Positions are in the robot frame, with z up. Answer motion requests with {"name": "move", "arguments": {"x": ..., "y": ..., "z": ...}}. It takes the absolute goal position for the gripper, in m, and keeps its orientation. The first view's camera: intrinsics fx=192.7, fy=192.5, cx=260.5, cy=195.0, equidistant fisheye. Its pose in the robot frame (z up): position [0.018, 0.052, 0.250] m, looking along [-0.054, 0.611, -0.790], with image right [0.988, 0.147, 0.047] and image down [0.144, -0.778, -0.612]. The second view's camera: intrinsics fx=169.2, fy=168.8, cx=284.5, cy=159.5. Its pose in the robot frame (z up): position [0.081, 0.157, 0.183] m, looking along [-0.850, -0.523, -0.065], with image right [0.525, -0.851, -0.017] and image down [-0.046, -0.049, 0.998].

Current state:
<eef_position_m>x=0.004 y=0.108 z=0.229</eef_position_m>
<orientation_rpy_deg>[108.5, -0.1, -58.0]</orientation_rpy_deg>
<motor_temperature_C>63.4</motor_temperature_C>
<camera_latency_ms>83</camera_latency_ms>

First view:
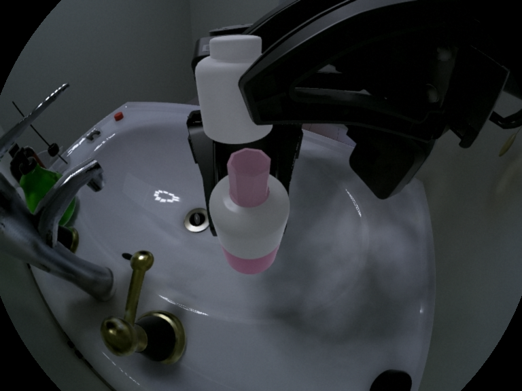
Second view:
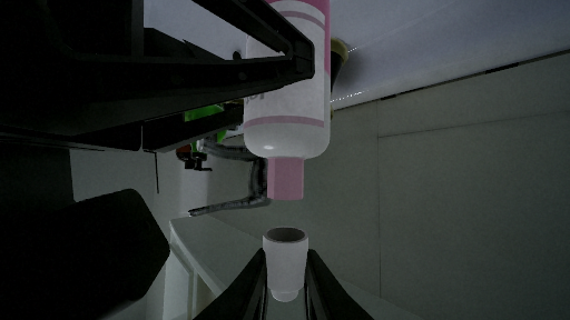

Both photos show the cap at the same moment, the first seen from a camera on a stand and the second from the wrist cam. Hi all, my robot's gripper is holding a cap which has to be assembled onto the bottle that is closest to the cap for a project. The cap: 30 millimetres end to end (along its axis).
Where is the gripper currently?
x=0.004 y=0.108 z=0.229

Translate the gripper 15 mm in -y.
{"name": "move", "arguments": {"x": 0.004, "y": 0.093, "z": 0.229}}
